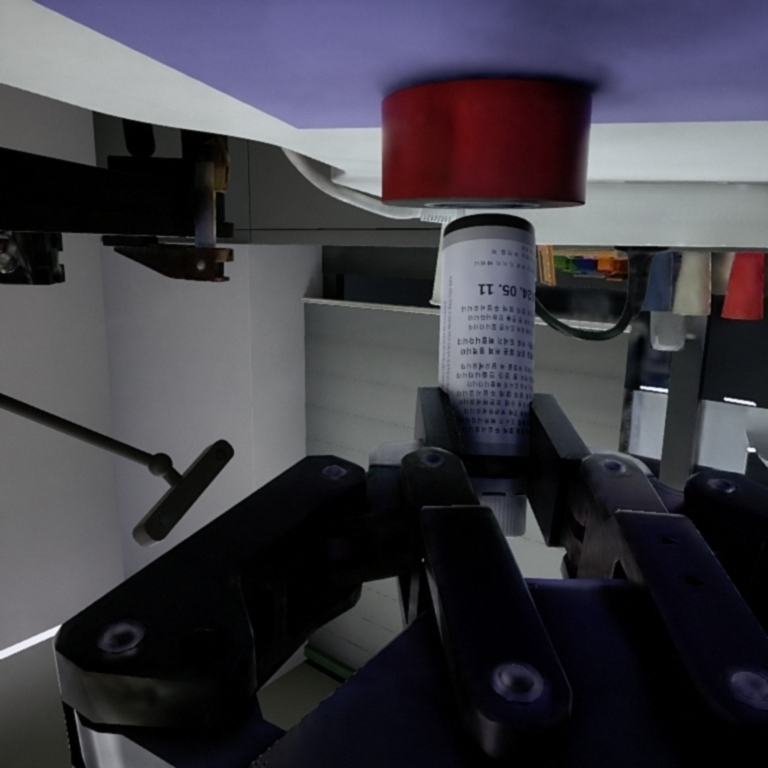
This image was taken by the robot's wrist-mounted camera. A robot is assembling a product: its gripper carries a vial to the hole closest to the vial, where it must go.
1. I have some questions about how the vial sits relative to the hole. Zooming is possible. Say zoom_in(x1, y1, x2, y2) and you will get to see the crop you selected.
zoom_in(330, 80, 760, 510)
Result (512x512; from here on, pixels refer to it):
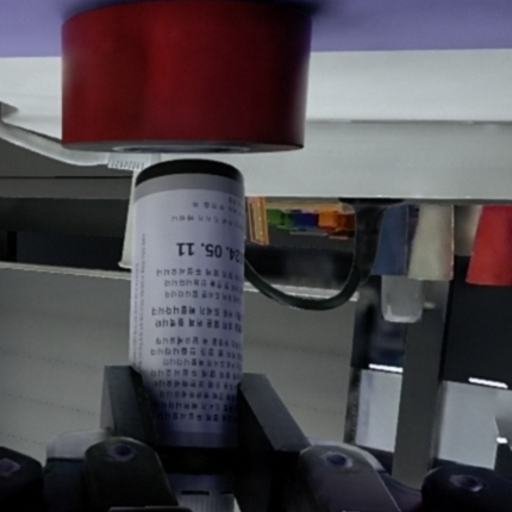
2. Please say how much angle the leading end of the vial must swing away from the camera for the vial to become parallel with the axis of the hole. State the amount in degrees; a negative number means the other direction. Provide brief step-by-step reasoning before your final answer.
If it were straight, the vial would be seen about 89° from end-on
It's seen about 70° from end-on
Its tail end leans 89 - 70 = 19° toward the camera, so its leading end points away from the camera
=> -19
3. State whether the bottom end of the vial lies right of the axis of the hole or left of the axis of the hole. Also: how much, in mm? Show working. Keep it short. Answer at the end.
Leading end at [189, 175], hole at [180, 149]
Gap along the axis ≈ 5.5 mm
Pushed straight in, it lands at [190, 149]
Its miss has a component of 9.9 px right
Scale that way ≈ 4.65 px/mm
Offset = 9.9 / 4.65 = 2.1 mm
=> 2.1 mm right
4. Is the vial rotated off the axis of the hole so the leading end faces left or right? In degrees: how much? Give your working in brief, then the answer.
Leading end at [189, 175]
50 mm back along its center line: [184, 404]
If it were straight, that would be at [179, 396]
The difference has a component of 4.6 px right
At about 4.55 px/mm, that's 4.6 / 4.55 = 1.0 mm
Its tail end leans asin(1.0 / 50) = 1° that way, so its leading end points left
=> 1° left
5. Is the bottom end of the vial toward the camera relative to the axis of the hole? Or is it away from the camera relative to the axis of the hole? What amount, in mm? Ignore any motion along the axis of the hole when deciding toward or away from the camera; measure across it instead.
Hard to tell from this view: probably between 12.0 mm toward and 11.0 mm away. I'd look again from closer, or from another side.
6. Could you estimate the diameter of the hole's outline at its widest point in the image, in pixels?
124
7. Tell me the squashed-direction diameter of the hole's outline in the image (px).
6
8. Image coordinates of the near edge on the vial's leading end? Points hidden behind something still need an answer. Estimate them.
[190, 155]
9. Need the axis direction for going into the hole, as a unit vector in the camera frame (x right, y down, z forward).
[0.01, -0.98, -0.22]
